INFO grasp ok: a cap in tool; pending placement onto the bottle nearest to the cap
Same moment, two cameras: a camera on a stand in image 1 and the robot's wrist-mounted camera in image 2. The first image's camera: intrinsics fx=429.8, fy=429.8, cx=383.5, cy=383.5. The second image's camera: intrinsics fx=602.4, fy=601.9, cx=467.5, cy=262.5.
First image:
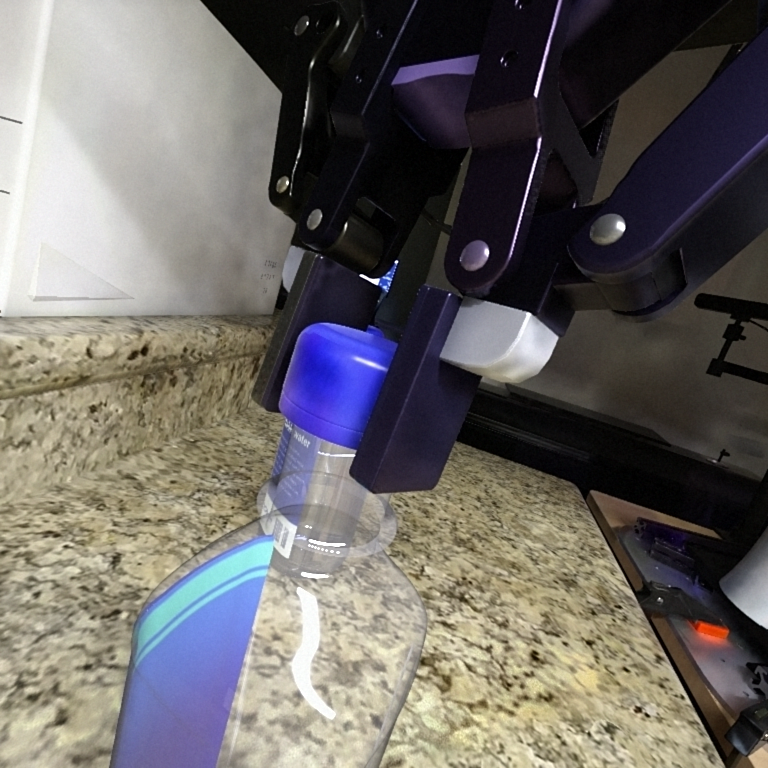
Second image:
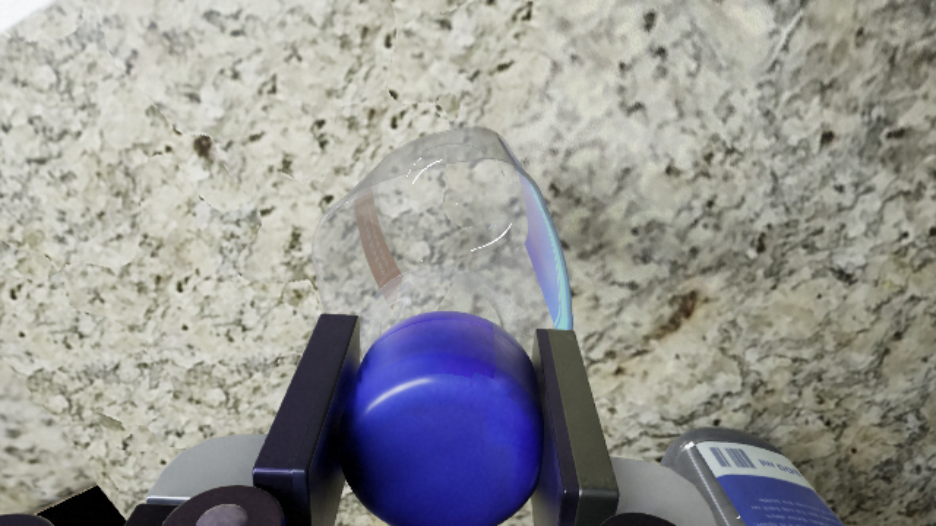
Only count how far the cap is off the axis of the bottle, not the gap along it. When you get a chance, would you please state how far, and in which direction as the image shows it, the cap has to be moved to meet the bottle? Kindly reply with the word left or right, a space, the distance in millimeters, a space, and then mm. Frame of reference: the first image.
right 1.5 mm
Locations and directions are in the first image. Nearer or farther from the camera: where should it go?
nearer
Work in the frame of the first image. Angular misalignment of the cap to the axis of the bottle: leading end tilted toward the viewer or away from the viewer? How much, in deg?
Toward, 1°
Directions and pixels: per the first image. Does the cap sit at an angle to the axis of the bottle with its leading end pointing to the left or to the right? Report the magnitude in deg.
Left, 2°
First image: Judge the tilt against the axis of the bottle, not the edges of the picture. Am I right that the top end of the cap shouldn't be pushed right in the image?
Yes
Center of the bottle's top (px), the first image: (331, 499)
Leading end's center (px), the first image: (346, 422)
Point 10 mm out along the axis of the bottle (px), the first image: (342, 460)
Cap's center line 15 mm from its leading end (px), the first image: (367, 359)
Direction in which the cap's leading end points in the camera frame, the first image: [-0.31, 0.93, 0.20]
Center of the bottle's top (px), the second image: (440, 347)
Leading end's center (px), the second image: (447, 392)
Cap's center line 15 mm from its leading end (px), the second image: (443, 447)
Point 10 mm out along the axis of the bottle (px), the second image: (438, 371)
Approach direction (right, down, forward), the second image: [0.00, -0.29, 0.96]
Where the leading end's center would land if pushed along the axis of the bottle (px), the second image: (449, 347)
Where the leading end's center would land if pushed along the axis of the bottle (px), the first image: (325, 495)
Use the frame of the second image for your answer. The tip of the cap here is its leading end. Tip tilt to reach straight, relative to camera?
2° away from the camera.
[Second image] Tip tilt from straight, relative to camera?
2° toward the camera.
